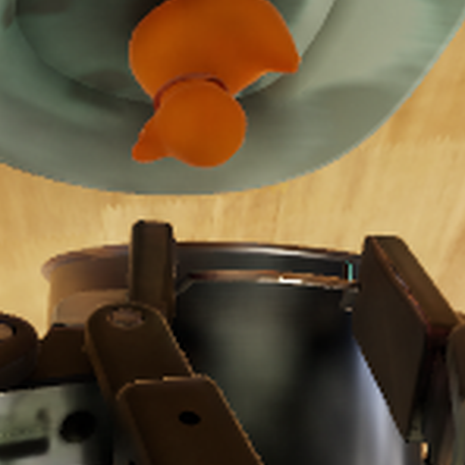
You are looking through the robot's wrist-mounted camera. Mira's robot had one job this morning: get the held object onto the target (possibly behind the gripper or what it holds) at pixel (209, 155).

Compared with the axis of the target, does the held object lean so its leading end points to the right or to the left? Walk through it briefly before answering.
Leading end at [228, 278]
20 mm back along its center line: [227, 358]
If it were straight, that would be at [241, 349]
The difference has a component of 15.2 px to the left
At about 4.11 px/mm, that's 15.2 / 4.11 = 3.7 mm
Its back end leans asin(3.7 / 20) = 11° that way, so its leading end points to the right
Final answer: right
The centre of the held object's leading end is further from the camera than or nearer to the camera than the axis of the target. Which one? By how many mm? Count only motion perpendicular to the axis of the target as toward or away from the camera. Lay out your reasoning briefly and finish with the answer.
Leading end at [228, 278], target at [209, 155]
Gap along the axis ≈ 33.4 mm
Pushed straight on, it lands at [211, 174]
Its miss has a component of 19.6 px further from the camera
Scale that way ≈ 2.21 px/mm
Offset = 19.6 / 2.21 = 8.9 mm
Final answer: further, 8.9 mm
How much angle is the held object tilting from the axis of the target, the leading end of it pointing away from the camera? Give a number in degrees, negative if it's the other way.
-20
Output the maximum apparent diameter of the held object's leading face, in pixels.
386 px
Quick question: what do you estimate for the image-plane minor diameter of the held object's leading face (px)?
66 px
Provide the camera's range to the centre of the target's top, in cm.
23.5 cm
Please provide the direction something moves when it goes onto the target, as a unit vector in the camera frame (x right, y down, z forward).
[-0.07, -0.77, 0.63]
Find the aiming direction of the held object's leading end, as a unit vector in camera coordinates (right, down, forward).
[0.05, -0.95, 0.30]
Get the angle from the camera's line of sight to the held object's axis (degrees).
81°
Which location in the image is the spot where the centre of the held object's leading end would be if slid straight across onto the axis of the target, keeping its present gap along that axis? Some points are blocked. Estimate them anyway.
[227, 260]
